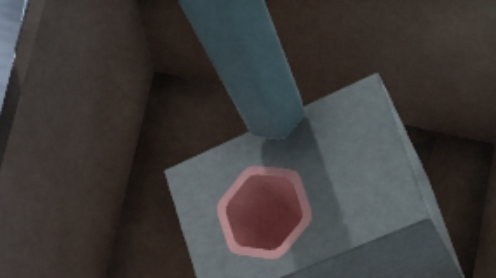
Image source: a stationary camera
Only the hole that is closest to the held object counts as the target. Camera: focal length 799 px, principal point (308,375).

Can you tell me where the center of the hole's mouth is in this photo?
(263,212)

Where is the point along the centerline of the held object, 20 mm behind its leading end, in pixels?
(234,24)

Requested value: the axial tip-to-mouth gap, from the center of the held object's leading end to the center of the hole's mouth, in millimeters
2 mm

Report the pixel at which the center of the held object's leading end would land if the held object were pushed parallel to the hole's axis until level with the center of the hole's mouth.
(279,117)

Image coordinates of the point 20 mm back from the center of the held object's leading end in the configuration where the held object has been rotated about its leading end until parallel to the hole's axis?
(215,43)

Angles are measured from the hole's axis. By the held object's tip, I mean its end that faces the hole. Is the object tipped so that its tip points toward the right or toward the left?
Its tip points toward the left.

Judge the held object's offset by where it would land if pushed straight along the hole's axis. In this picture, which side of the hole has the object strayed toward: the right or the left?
It has strayed toward the right.

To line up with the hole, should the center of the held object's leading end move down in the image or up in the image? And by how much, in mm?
down, 13 mm

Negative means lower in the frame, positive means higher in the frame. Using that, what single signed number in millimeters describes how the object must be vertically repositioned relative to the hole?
-13 mm

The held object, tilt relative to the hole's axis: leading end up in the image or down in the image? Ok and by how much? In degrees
down, 5 deg

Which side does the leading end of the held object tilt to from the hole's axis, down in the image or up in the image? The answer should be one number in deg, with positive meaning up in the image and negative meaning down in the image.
-5
